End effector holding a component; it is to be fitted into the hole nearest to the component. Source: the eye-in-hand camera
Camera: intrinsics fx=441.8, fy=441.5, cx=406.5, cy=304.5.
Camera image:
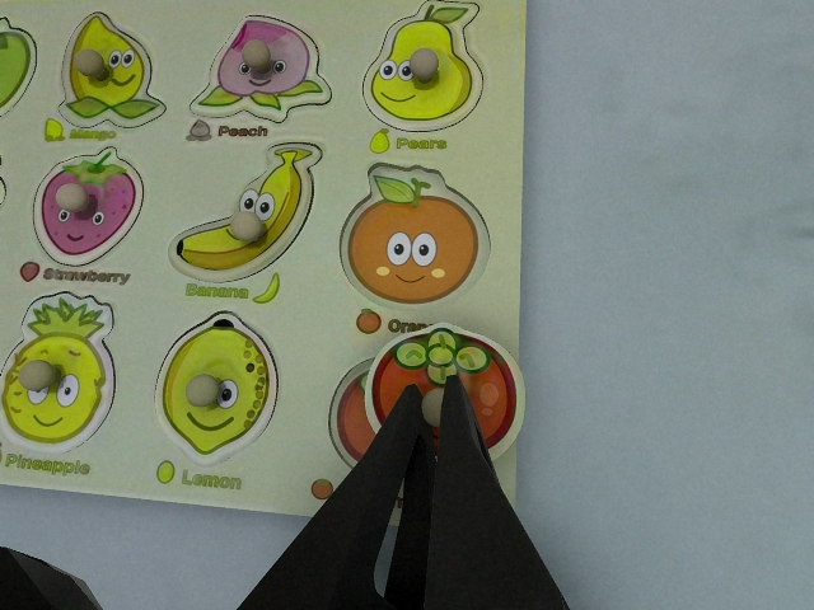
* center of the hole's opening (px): (402, 418)
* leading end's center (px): (443, 394)
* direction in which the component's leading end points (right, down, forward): [0.30, 0.07, 0.95]

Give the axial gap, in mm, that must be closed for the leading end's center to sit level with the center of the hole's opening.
Can't tell exactly from nearly end-on: probably 3 to 20 mm. A look from the side would help.
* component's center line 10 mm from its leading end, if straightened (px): (442, 394)
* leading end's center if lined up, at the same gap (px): (397, 421)
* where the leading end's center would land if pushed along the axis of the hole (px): (444, 394)

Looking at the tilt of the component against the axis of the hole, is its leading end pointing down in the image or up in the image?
up

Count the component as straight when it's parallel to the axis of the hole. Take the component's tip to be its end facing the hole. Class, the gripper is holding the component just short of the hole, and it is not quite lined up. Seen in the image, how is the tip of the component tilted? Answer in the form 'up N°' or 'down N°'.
up 6°

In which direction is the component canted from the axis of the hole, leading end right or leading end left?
right

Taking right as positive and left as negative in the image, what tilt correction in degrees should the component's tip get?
-11°

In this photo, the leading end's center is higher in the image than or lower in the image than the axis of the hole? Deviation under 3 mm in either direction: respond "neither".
higher

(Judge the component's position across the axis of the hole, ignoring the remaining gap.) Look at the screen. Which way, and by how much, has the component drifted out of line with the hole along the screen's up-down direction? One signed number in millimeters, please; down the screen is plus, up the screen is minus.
-8.8 mm
